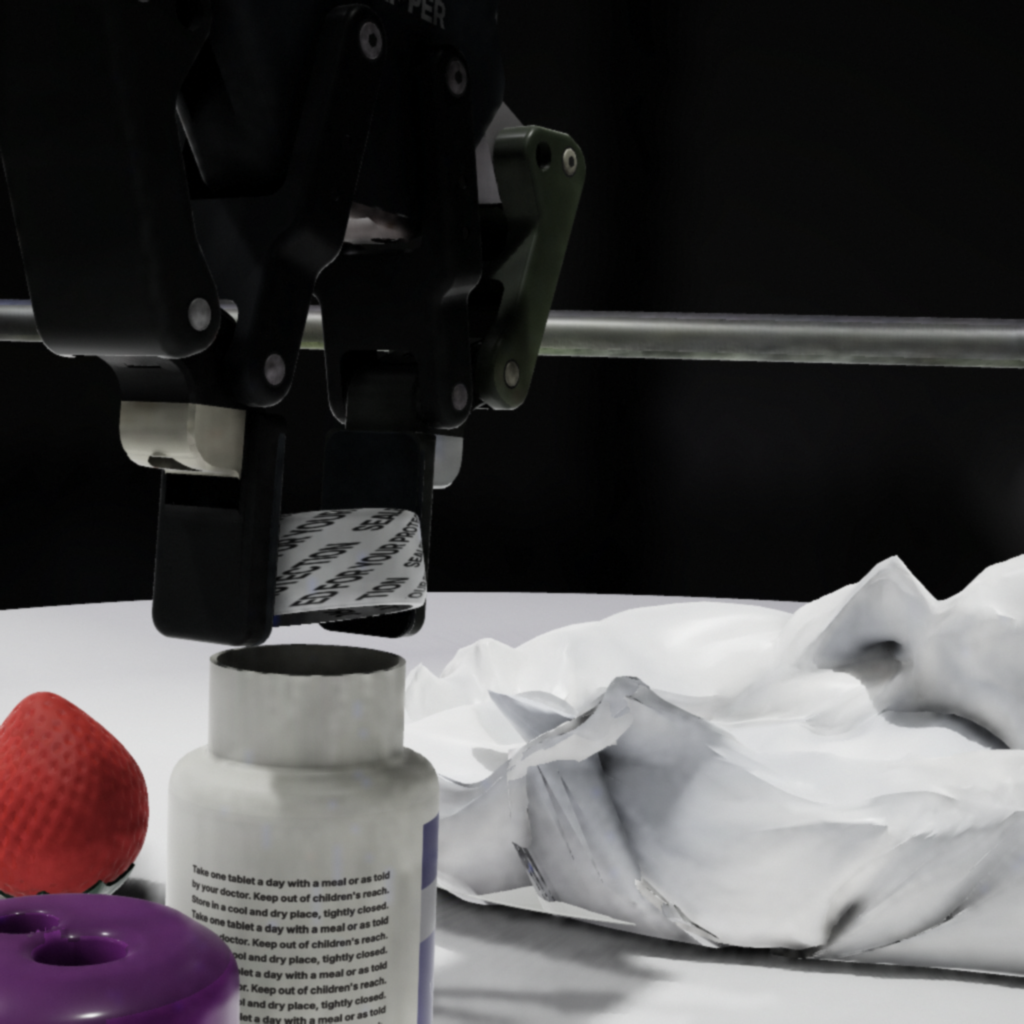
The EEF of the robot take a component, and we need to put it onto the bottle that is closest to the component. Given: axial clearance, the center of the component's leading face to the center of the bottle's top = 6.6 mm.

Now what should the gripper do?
Tilt the component's tail end 7° right and 12° to the near side, pivoting on its lower end. Shift the component 1.0 mm left and 5.2 mm to the near side. Then guide it straight on.
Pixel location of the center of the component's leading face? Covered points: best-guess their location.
[315, 617]
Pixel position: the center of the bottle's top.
[308, 659]
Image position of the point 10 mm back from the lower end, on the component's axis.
[309, 560]
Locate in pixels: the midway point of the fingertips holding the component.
[294, 642]
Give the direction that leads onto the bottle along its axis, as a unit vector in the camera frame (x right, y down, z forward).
[-0.03, 1.00, 0.07]
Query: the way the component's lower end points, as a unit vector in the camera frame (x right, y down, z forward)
[0.11, 0.99, -0.11]
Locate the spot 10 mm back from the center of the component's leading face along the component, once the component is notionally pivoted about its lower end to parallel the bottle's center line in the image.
[316, 560]
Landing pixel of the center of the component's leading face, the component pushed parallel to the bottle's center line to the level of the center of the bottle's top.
[314, 654]
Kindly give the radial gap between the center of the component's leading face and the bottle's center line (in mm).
5.3
